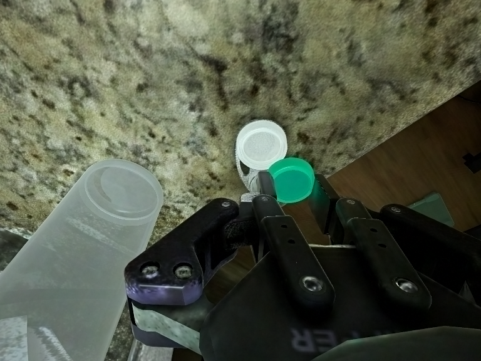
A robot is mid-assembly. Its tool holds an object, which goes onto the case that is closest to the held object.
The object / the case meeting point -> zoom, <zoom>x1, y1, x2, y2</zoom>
<zoom>200, 100, 350, 250</zoom>
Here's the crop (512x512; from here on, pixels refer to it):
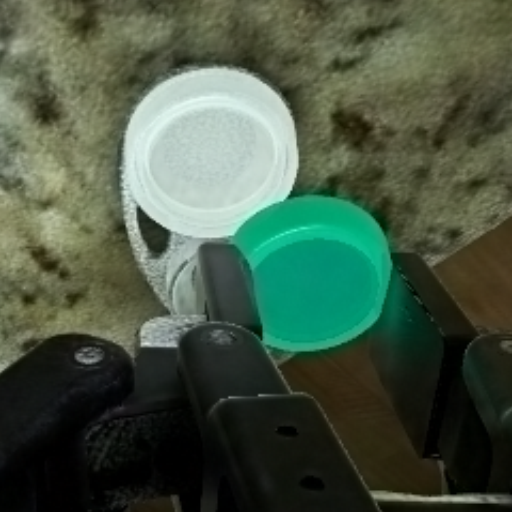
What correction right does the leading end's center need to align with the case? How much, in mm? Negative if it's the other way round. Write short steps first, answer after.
Leading end at (304, 264), case at (235, 296)
Gap along the axis ≈ 4.6 mm
Pushed straight on, it lands at (301, 249)
Its miss has a component of 72.6 px right
Scale that way ≈ 5.11 px/mm
Offset = 72.6 / 5.11 = 14.2 mm
Answer: -14.2
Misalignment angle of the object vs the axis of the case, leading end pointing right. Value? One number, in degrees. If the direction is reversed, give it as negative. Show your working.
Leading end at (304, 264)
10 mm back along its center line: (312, 297)
If it were straight, that would be at (312, 298)
The difference has a component of 0.2 px right
At about 5.63 px/mm, that's 0.2 / 5.63 = 0.0 mm
Its back end leans asin(0.0 / 10) = 0° that way
Answer: 0
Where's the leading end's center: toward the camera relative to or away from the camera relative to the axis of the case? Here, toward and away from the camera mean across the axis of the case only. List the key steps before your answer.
Leading end at (304, 264), case at (235, 296)
Gap along the axis ≈ 4.6 mm
Pushed straight on, it lands at (301, 249)
Its miss has a component of 34.9 px toward the camera
Scale that way ≈ 3.95 px/mm
Offset = 34.9 / 3.95 = 8.8 mm
Answer: Toward
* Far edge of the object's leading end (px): (312, 324)
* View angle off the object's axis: 39°
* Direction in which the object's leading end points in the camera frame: [0.00, -0.62, 0.79]
